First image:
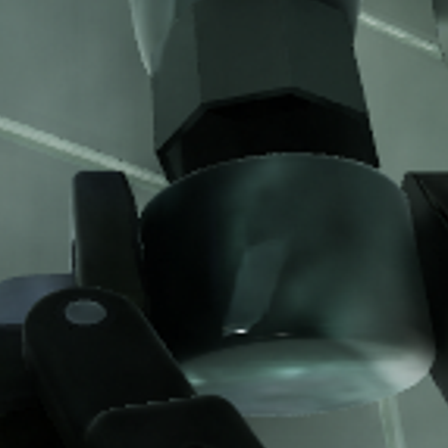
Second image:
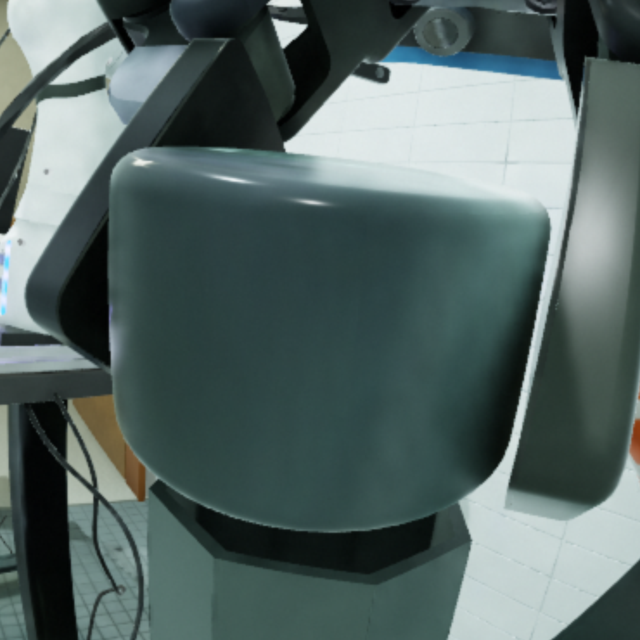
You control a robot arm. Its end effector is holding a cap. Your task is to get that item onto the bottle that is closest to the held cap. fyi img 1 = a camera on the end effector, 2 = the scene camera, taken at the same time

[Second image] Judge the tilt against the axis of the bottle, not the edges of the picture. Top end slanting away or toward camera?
toward
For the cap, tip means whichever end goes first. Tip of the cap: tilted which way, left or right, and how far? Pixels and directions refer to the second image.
2° to the right
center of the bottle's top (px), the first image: (269, 160)
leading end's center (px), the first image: (268, 208)
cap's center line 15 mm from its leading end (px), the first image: (282, 316)
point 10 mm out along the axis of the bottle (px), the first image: (277, 219)
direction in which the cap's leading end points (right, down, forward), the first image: [0.00, -0.83, 0.55]
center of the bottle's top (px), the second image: (315, 493)
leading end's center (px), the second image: (315, 416)
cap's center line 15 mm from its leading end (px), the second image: (330, 263)
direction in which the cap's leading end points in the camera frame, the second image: [-0.12, 0.98, 0.16]
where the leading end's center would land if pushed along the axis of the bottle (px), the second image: (306, 491)
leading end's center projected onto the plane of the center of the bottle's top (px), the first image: (262, 161)
